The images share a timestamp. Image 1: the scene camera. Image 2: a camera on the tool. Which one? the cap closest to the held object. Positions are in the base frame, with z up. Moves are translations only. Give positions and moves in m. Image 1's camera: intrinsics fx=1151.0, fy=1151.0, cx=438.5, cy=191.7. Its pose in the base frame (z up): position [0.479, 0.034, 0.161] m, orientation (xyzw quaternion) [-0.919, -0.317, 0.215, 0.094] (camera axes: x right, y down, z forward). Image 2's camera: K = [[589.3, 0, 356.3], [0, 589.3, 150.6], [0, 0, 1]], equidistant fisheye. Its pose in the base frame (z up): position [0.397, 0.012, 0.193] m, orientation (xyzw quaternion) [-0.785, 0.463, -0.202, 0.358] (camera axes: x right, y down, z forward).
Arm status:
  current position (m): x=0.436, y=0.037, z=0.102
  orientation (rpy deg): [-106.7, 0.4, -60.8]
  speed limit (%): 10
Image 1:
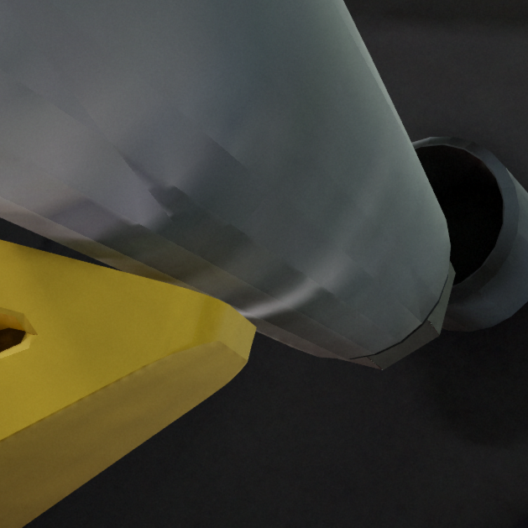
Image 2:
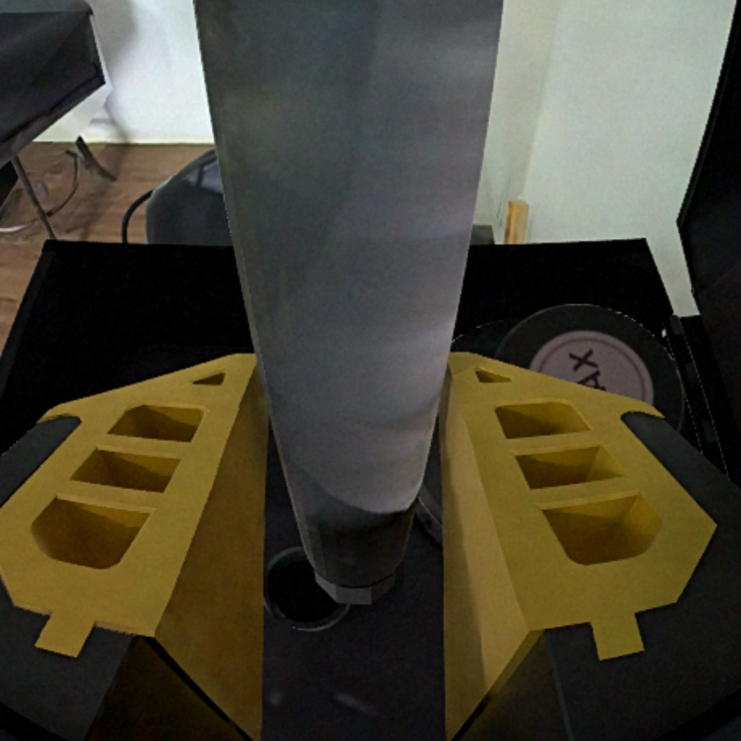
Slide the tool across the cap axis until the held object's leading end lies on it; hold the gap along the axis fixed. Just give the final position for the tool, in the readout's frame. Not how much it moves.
x=0.426, y=0.048, z=0.102
